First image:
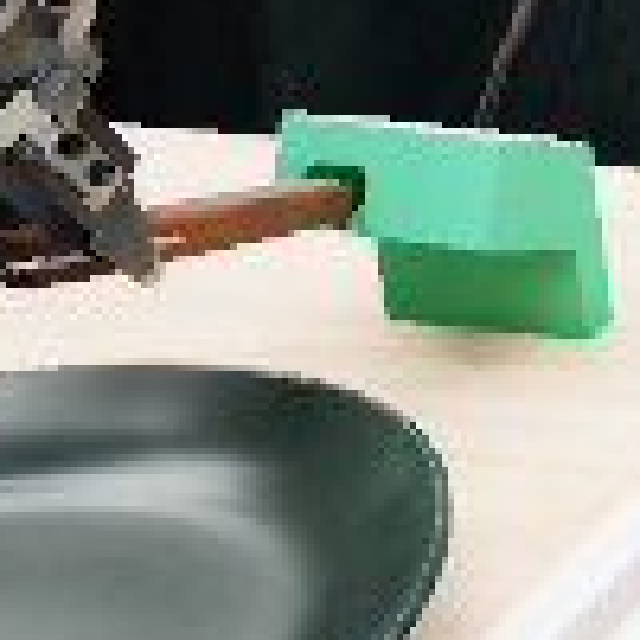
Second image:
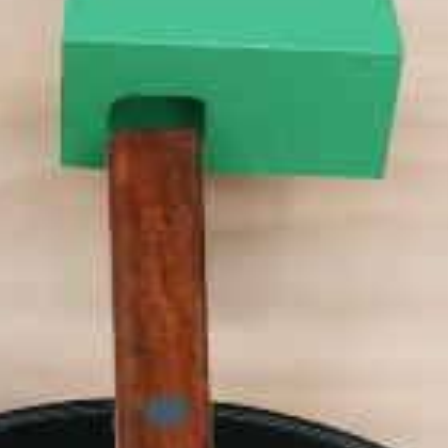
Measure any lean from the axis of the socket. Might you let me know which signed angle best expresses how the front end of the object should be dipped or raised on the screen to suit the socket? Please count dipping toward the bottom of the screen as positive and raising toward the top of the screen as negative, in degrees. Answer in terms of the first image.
+8°

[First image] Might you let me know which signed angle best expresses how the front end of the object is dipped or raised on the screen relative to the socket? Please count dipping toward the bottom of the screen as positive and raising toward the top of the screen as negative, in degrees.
-8°

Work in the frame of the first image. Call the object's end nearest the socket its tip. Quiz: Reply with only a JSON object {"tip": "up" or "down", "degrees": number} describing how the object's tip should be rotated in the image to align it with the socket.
{"tip": "down", "degrees": 8}

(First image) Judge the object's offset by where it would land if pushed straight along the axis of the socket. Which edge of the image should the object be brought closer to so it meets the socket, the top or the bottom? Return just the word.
top
